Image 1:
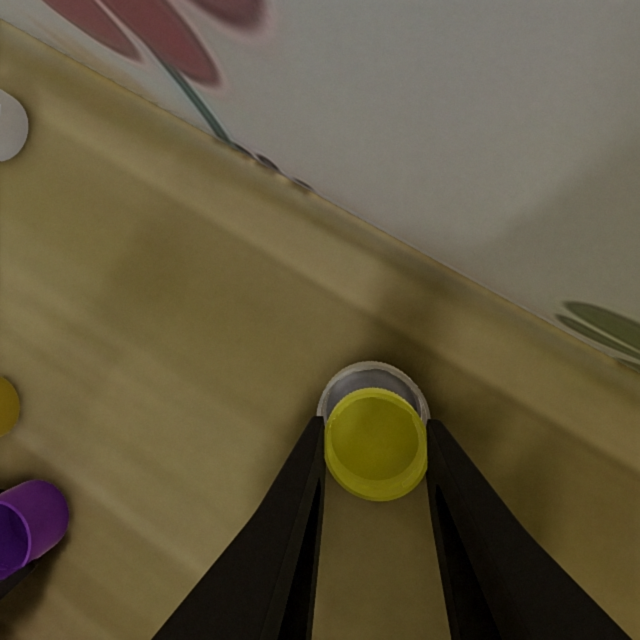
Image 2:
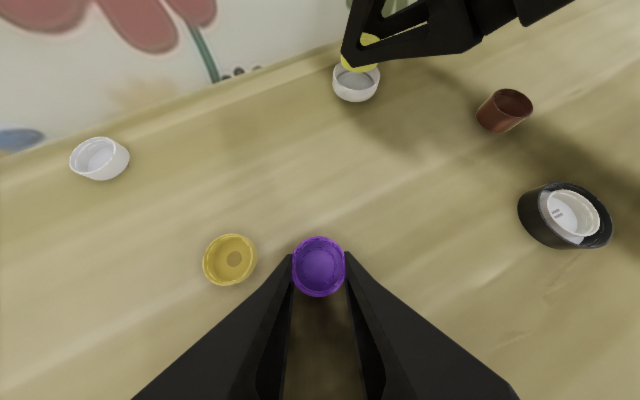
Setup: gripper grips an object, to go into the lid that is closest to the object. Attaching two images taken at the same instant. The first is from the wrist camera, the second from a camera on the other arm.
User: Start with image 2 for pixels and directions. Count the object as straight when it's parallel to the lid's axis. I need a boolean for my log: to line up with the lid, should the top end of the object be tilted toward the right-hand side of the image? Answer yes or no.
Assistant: yes
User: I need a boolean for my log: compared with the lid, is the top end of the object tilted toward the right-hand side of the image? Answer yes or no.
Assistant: no
